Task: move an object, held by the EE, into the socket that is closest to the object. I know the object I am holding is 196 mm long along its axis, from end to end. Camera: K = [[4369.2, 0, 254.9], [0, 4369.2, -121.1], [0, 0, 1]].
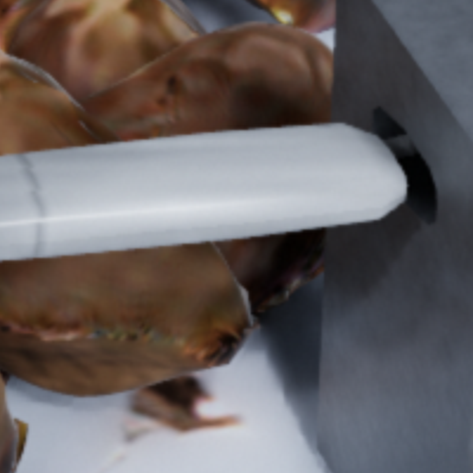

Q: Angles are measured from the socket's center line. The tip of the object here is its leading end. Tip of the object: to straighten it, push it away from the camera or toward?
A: Toward
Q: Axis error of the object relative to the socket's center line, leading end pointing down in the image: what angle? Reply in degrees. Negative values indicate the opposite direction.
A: 8
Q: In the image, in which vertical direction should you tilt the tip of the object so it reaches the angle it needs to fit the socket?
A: Up
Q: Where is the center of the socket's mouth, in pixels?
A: (404, 165)
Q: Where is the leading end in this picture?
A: (394, 167)
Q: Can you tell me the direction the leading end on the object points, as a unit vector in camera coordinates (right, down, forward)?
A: [0.93, -0.07, 0.37]
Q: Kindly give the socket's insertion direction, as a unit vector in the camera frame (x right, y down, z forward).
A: [0.92, -0.21, 0.32]
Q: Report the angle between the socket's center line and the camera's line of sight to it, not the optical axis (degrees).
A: 70 deg
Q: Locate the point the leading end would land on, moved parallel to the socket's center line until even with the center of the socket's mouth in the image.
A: (404, 165)
